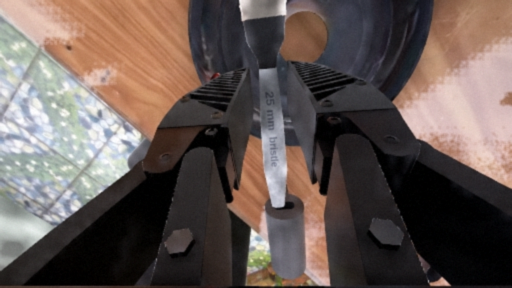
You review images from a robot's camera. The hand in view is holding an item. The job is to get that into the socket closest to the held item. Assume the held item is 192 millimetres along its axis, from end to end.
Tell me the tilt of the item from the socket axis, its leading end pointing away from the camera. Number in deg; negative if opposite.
2

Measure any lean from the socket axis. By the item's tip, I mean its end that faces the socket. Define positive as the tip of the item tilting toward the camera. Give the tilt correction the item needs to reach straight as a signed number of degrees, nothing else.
2

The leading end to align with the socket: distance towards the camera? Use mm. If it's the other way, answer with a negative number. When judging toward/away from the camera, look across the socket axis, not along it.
-7

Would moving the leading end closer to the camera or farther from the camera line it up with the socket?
farther

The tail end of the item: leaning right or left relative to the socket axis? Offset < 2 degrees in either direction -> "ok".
ok

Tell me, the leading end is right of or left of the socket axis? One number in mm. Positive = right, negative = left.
-4

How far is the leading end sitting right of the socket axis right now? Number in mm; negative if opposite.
-4

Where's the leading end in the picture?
x=278, y=204

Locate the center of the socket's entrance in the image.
x=284, y=205

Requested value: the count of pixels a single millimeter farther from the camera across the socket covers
0.9

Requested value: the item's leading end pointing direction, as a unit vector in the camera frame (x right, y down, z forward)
[0.11, 0.90, 0.43]

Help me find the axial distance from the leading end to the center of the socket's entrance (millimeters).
7

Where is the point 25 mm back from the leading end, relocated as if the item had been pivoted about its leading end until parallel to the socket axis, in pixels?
x=275, y=175

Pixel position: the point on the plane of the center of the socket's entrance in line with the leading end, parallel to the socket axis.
x=278, y=212
